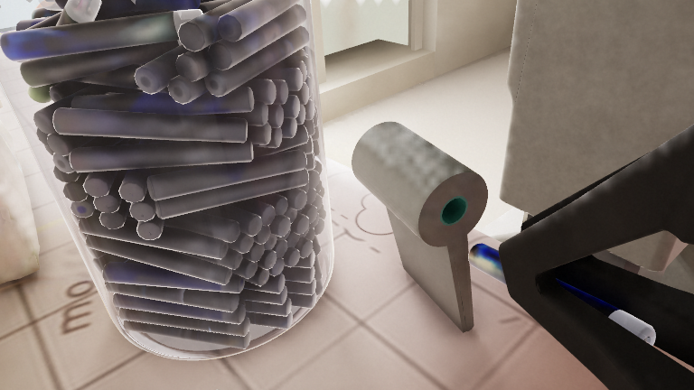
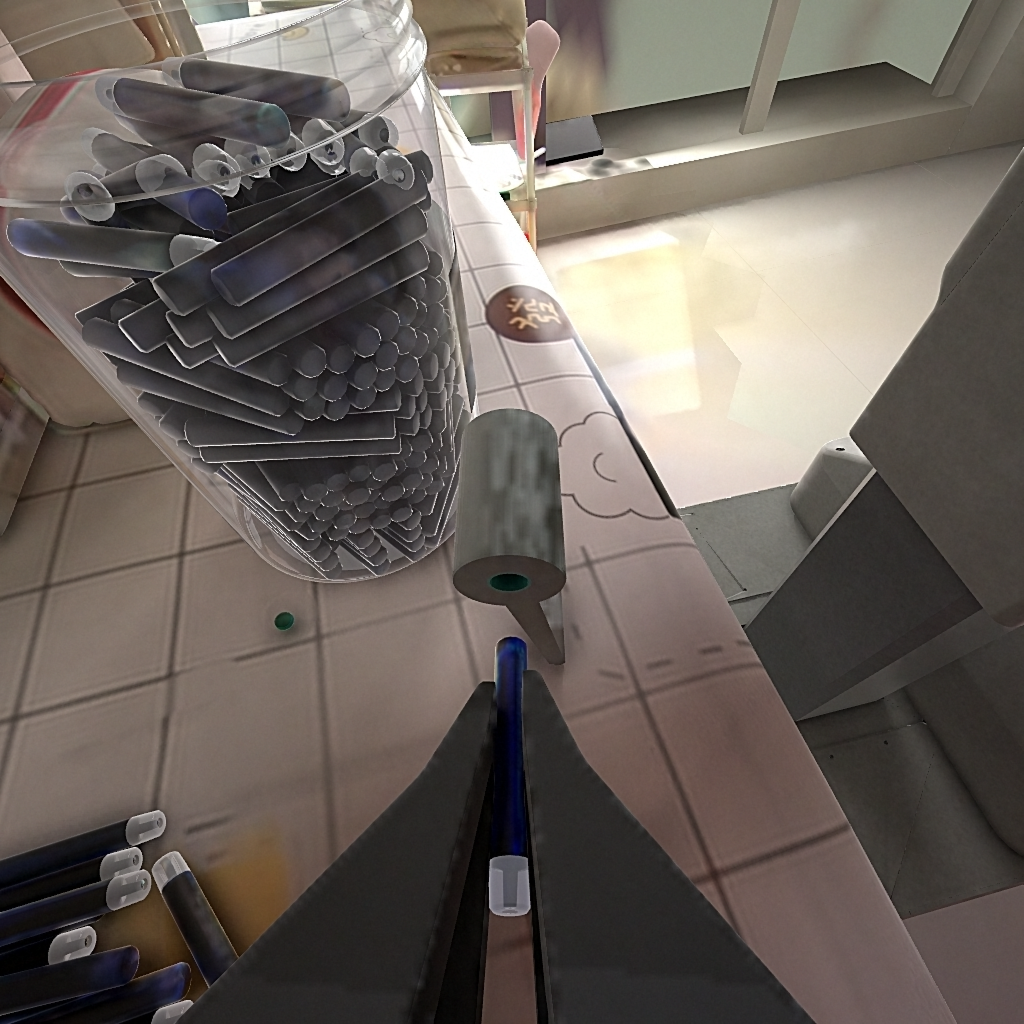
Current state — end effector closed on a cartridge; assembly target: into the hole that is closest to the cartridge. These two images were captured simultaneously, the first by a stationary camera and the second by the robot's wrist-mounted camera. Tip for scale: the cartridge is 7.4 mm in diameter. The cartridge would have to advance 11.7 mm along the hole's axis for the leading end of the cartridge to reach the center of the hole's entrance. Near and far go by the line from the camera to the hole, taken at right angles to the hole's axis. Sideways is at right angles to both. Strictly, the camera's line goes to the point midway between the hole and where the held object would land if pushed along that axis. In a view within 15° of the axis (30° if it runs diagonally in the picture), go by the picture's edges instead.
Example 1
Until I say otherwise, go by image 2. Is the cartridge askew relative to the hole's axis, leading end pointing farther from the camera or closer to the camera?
Farther

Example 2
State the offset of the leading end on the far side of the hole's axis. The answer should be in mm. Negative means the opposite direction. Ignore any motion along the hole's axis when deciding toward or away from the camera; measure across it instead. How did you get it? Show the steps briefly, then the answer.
Image 2: leading end at [511, 644], hole at [509, 582]
Image 1: leading end at [476, 254], hole at [454, 211]
Let g be the gap along the axis, d the offset away from image 2's camera, and s the offset to the right in image 2
s ≈ 0.5 mm
In image 2 it looks 14.3 mm out along the axis: 0.9 g + 0.45 d = 14.3
In image 1 it looks 5.8 mm across the axis (down is positive): 0.72 d - 0.69 s = 5.8
Solving: g = 11.6 mm, d = 8.5 mm
Answer: 8.5
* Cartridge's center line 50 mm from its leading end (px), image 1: [641, 339]
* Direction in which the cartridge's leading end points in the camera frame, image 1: [-0.43, -0.24, 0.87]
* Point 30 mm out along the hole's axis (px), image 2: [508, 717]
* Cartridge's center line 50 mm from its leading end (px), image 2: [510, 904]
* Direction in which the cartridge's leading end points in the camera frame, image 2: [0.00, -0.66, 0.75]
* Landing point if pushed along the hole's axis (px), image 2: [511, 598]
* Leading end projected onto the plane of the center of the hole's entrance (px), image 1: [452, 233]
